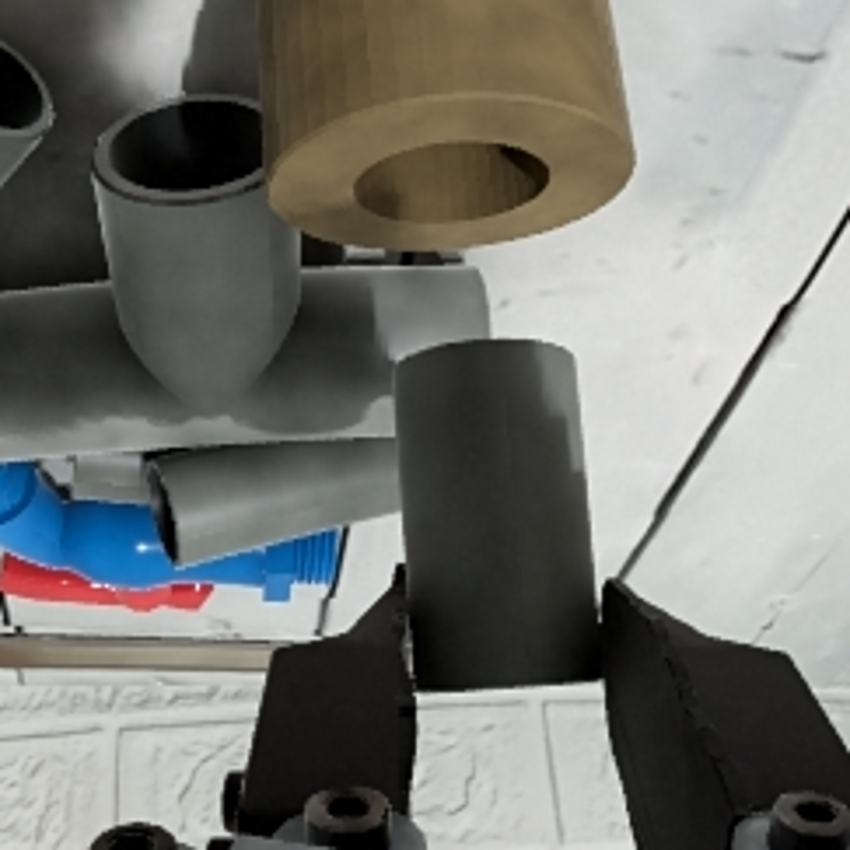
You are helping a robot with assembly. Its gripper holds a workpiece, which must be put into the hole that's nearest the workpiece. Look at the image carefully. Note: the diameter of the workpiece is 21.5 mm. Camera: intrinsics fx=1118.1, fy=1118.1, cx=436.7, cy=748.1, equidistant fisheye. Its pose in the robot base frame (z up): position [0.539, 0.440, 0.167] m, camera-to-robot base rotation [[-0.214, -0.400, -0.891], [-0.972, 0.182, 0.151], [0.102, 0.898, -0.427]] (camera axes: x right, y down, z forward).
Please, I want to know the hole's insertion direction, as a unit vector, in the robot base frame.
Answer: [0.48, -0.11, -0.87]
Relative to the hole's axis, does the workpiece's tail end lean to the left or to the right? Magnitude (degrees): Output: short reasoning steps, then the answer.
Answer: Leading end at (483, 364)
30 mm back along its center line: (503, 618)
If it were straight, that would be at (506, 618)
The difference has a component of 3.3 px to the left
At about 8.74 px/mm, that's 3.3 / 8.74 = 0.4 mm
Its tail end leans asin(0.4 / 30) = 1° that way, so its leading end points to the right
So: 1° left
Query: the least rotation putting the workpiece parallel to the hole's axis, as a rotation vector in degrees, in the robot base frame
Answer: [1, -1, 0]
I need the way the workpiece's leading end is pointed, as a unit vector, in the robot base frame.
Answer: [0.47, -0.12, -0.88]
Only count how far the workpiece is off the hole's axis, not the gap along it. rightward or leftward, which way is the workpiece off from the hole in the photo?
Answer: rightward
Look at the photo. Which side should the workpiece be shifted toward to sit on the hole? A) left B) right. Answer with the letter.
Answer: A
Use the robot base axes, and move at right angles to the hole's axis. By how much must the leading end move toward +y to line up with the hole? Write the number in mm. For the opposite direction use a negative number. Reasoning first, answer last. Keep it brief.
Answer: Move to the right ≈ -1.6 mm, along [-0.12, -0.99, 0.06]
Move further from the camera ≈ 0.8 mm, along [-0.87, 0.08, -0.49]
y: -1.6 × -0.99 + 0.8 × 0.08 = 1.6 mm
So: 1.6
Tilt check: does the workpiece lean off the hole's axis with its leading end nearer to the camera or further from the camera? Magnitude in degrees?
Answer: 1° further
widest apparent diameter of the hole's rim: 198 px
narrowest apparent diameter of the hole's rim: 79 px
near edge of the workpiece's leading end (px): (481, 337)
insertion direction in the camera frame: [-0.09, -0.99, -0.07]
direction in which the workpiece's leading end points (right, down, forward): [-0.07, -1.00, -0.06]
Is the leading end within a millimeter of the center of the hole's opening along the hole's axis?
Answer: no
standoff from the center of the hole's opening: 24.0 mm
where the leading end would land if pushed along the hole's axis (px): (464, 181)
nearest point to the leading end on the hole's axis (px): (470, 367)
